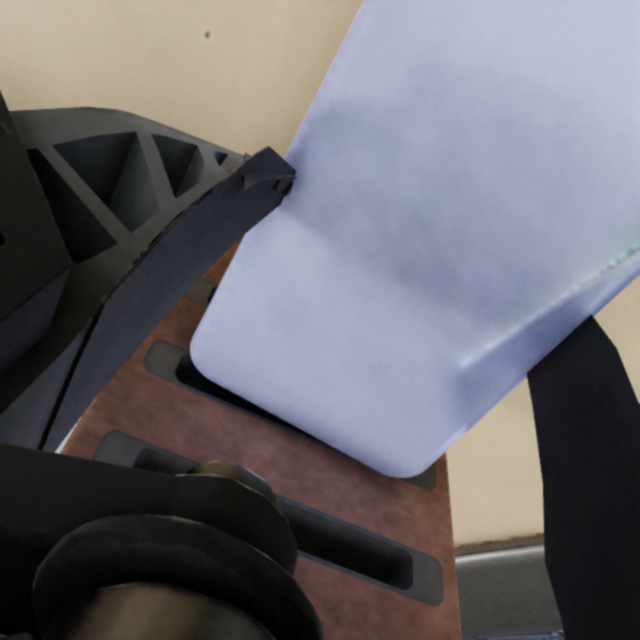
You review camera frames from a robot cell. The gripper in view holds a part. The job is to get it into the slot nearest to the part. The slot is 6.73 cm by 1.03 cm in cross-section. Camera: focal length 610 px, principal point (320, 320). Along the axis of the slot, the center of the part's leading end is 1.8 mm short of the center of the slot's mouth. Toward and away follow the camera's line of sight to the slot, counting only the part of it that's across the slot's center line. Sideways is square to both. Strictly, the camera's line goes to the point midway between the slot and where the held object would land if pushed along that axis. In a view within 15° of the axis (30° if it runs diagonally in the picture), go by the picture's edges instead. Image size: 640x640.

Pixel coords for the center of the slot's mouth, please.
(298, 416)
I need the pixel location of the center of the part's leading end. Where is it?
(298, 418)
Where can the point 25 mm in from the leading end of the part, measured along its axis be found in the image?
(345, 357)
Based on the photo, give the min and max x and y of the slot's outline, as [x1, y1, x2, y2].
[175, 354, 410, 475]
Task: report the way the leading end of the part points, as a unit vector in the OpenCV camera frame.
[-0.45, 0.66, 0.60]
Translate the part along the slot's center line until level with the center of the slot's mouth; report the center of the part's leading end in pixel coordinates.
(295, 423)
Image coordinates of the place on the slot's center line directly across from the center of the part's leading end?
(301, 412)
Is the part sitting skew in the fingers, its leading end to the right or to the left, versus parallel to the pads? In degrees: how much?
0 deg
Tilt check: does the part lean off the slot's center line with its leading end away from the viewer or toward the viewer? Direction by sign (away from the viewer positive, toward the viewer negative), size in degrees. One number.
+3
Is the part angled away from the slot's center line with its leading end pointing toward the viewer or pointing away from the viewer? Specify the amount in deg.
3 deg away
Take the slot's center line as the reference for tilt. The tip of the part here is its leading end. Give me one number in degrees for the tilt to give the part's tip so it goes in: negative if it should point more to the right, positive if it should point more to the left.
-2°
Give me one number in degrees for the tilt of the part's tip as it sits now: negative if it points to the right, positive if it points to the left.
+2°
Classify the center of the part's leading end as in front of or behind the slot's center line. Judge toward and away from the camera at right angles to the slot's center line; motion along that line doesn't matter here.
in front
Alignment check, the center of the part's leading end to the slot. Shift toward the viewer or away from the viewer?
away
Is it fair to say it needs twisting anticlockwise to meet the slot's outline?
Yes
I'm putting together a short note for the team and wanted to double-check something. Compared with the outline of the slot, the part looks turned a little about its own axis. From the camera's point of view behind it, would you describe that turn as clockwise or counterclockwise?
Clockwise
